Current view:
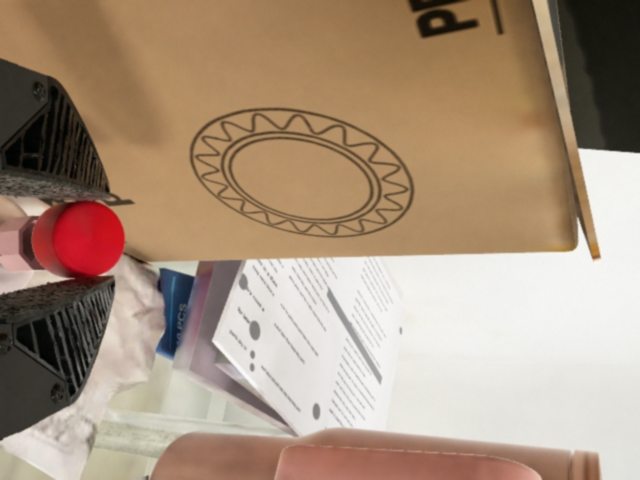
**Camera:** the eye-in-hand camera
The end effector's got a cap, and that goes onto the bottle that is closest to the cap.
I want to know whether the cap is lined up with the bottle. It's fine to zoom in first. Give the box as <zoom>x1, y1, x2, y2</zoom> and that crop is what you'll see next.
<zoom>0, 180, 140, 320</zoom>
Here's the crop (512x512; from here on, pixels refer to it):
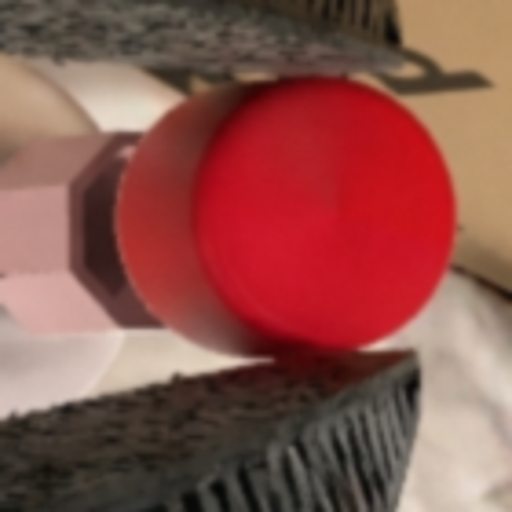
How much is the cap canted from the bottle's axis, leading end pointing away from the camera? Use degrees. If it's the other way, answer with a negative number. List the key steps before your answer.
If it were straight, the cap would be seen about 42° from end-on
It's seen about 26° from end-on
Its tail end leans 42 - 26 = 16° nearer to the camera, so its leading end points further from the camera
Answer: 16
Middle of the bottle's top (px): (156, 229)
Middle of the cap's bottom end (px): (249, 221)
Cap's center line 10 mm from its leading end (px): (305, 216)
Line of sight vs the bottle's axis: 40 degrees
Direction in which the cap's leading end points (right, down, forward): [-0.75, 0.04, 0.66]
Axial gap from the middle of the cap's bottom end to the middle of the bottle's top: 11.2 mm
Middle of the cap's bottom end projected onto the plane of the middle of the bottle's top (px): (159, 228)
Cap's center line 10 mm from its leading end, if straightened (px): (333, 214)
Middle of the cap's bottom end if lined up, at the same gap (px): (246, 222)
